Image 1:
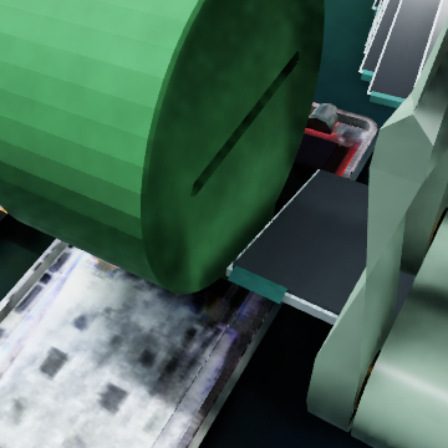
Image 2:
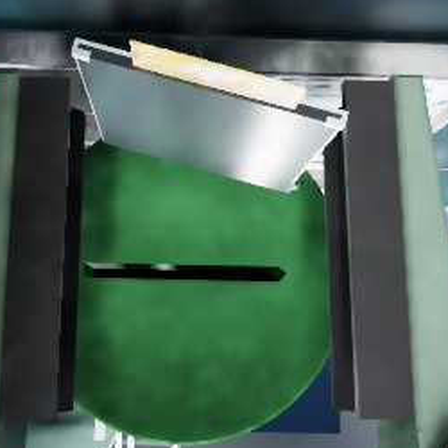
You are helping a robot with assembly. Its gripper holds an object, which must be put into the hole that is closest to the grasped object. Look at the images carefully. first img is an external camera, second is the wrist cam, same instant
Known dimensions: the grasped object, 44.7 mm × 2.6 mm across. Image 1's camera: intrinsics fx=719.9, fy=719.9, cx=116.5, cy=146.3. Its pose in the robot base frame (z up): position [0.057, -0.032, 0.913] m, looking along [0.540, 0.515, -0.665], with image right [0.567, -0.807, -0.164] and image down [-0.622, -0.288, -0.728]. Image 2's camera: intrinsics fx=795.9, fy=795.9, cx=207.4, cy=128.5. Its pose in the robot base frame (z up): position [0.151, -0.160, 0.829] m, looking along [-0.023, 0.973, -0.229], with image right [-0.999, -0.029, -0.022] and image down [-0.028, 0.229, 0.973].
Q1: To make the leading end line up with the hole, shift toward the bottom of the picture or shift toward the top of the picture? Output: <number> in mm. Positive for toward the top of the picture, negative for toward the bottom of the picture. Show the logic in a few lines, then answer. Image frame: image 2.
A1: Leading end at (199, 164), hole at (185, 272)
Gap along the axis ≈ 5.9 mm
Pushed straight in, it lands at (199, 169)
Its miss has a component of 103.2 px toward the top of the picture
Scale that way ≈ 4.39 px/mm
Offset = 103.2 / 4.39 = 23.5 mm
Final answer: -23.5
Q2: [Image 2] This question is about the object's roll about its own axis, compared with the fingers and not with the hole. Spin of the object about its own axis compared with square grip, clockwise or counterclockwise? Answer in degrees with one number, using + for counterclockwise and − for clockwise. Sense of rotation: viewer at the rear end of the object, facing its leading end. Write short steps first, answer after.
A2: Across its leading end, its midline runs from (104, 138) to (295, 190)
Square in the fingers, that would run from (99, 163) to (298, 165)
So it's rolled about 15° clockwise
Final answer: -15
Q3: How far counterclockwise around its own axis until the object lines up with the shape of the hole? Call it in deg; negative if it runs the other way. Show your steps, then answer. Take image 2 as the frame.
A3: Across its leading end, its midline runs from (104, 138) to (295, 190)
Matched to the hole, that would run from (99, 161) to (298, 166)
So it's rolled about 14° clockwise
Final answer: 14
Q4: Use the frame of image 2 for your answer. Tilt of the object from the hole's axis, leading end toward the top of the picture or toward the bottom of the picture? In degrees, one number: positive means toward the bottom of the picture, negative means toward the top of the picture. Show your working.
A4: Leading end at (199, 164)
50 mm back along its center line: (208, 103)
If it were straight, that would be at (205, 107)
The difference has a component of 4.3 px toward the top of the picture
At about 5.93 px/mm, that's 4.3 / 5.93 = 0.7 mm
Its rear end leans asin(0.7 / 50) = 1° that way, so its leading end points toward the bottom of the picture
Final answer: 1
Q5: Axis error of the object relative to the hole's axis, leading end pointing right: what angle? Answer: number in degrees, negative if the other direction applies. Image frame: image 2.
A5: 0
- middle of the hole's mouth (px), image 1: (249, 119)
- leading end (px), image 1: (273, 218)
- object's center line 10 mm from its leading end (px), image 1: (318, 235)
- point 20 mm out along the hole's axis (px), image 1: (348, 149)
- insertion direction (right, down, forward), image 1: [-0.81, -0.29, 0.52]
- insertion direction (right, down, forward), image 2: [-0.03, 0.23, 0.97]
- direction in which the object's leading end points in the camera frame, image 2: [-0.04, 0.24, 0.97]
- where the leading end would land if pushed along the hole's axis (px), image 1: (248, 208)
